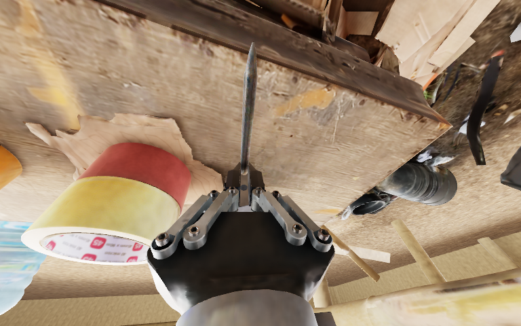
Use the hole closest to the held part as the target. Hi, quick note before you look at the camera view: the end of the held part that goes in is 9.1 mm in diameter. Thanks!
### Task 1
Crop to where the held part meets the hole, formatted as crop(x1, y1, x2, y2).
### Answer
crop(200, 110, 300, 210)
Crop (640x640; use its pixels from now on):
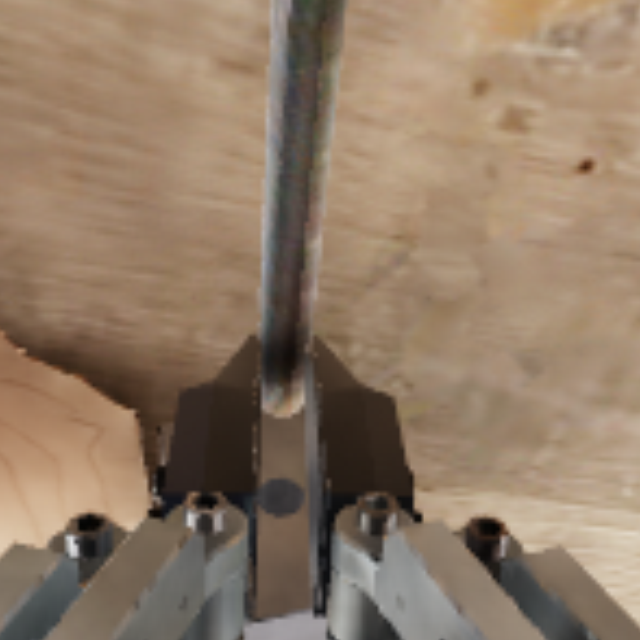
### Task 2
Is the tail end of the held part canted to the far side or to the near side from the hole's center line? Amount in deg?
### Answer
8 degrees to the near side
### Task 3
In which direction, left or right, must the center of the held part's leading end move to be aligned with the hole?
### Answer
right
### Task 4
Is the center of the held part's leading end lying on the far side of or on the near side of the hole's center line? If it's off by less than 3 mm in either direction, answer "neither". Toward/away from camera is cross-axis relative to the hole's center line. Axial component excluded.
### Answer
neither
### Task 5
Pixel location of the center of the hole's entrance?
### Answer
[280, 497]
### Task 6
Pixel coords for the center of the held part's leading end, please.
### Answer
[280, 400]
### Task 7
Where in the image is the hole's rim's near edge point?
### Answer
[279, 516]
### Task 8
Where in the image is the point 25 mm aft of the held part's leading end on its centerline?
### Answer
[286, 318]
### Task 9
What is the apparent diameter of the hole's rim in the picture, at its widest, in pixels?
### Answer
48
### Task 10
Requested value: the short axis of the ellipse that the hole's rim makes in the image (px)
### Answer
38
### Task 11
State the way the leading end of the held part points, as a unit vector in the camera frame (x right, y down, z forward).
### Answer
[-0.12, 0.61, 0.79]
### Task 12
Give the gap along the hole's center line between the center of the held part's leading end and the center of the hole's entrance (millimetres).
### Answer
28.2
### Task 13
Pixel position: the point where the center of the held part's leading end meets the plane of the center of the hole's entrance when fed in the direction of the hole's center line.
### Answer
[273, 490]
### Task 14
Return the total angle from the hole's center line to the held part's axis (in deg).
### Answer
8
